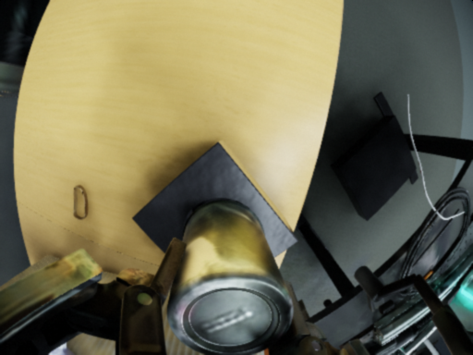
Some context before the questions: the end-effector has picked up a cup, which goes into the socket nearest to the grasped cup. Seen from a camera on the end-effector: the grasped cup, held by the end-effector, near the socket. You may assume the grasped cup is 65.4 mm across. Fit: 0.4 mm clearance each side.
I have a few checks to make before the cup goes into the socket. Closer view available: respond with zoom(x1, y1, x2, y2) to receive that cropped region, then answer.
zoom(120, 135, 340, 355)
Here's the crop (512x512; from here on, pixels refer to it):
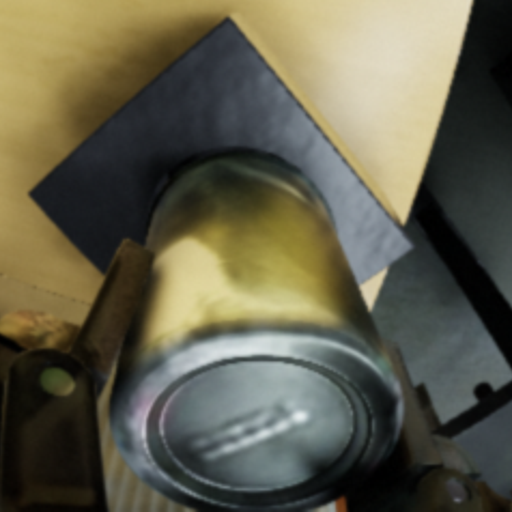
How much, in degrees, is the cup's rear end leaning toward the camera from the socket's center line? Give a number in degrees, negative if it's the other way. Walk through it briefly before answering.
Leading end at (241, 245)
50 mm back along its center line: (248, 319)
If it were straight, that would be at (232, 343)
The difference has a component of 24.1 px toward the camera
At about 3.07 px/mm, that's 24.1 / 3.07 = 7.9 mm
Its rear end leans asin(7.9 / 50) = 9° that way, so its leading end points away from the camera
Answer: 9
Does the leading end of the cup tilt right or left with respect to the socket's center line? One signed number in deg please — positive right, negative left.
-4
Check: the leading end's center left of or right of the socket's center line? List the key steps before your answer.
Leading end at (241, 245), socket at (238, 234)
Gap along the axis ≈ 8.0 mm
Pushed straight in, it lands at (242, 234)
Its miss has a component of 4.1 px right
Scale that way ≈ 2.86 px/mm
Offset = 4.1 / 2.86 = 1.4 mm
Answer: Right
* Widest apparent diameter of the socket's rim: 185 px
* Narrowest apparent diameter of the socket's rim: 160 px
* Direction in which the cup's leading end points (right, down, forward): [-0.09, -0.06, 0.99]
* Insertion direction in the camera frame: [-0.01, -0.21, 0.98]
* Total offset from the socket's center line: 1.5 mm
